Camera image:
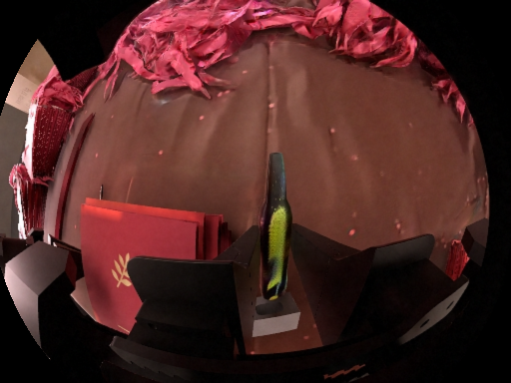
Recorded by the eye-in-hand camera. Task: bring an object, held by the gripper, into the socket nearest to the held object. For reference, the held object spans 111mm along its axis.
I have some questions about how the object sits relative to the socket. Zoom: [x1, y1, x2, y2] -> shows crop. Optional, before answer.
[190, 230, 310, 350]
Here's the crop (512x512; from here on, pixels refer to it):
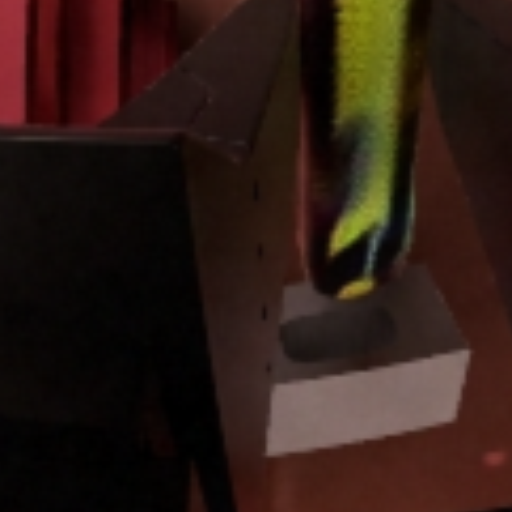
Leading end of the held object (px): [352, 287]
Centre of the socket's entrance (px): [338, 333]
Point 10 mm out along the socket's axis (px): [340, 296]
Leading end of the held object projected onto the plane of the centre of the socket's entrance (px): [352, 291]
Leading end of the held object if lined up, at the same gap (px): [338, 330]

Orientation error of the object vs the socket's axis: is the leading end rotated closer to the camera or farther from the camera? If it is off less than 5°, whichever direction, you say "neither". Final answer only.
Farther

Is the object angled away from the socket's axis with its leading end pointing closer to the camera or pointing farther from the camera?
Farther

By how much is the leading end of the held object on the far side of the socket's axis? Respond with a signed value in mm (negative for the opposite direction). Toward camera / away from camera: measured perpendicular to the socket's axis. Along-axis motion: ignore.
11.3

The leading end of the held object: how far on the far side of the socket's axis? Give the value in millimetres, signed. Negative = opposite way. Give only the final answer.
11.3

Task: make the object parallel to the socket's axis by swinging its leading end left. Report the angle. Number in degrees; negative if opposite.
0.3

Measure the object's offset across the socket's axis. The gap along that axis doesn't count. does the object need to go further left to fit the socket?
yes

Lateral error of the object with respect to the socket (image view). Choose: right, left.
Right
